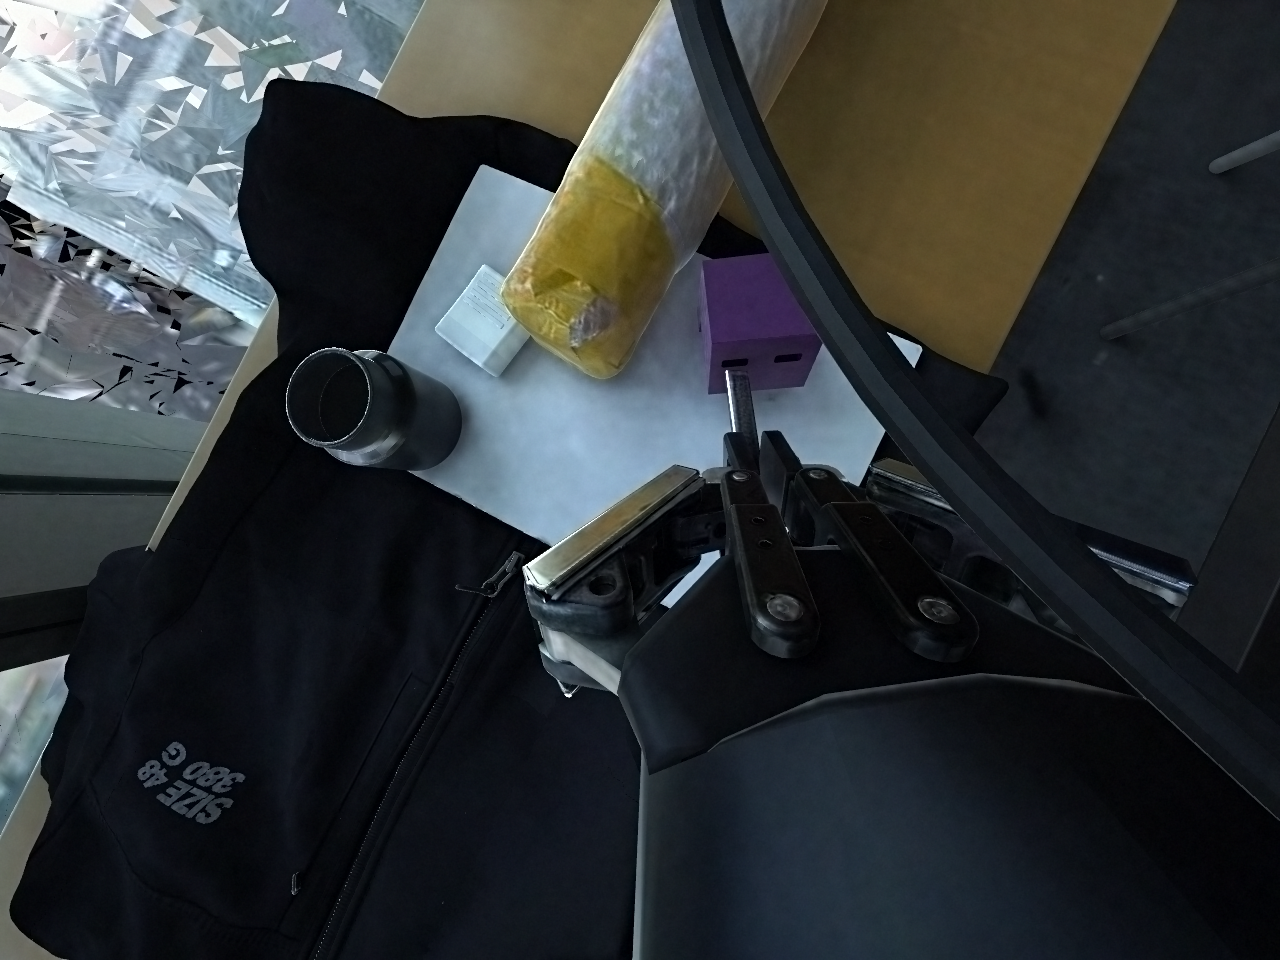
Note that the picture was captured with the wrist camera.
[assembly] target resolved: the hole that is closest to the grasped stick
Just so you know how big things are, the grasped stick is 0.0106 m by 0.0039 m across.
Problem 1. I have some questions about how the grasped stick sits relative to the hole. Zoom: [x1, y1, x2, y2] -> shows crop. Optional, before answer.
[670, 340, 790, 460]
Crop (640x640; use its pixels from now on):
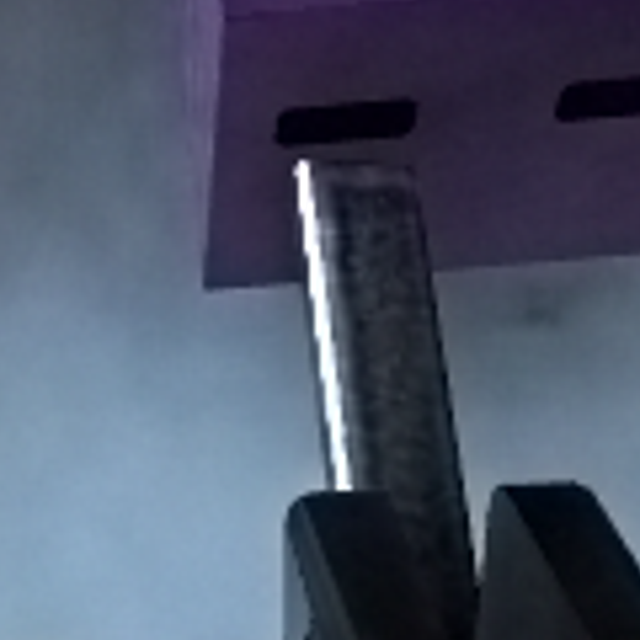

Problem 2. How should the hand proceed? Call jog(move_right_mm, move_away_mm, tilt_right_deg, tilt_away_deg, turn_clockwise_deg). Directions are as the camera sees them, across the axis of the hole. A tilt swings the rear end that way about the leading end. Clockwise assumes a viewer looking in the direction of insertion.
jog(0.1, 0.1, 0, 1, -13)

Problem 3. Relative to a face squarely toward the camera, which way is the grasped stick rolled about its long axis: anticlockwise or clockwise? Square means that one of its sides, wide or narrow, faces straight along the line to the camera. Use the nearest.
clockwise

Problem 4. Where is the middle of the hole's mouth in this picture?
(345, 123)

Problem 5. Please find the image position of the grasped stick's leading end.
(350, 170)

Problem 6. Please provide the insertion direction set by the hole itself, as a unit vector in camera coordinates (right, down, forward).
[-0.03, -0.93, 0.37]

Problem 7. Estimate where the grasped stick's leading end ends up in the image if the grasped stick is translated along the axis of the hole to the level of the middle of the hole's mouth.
(344, 122)
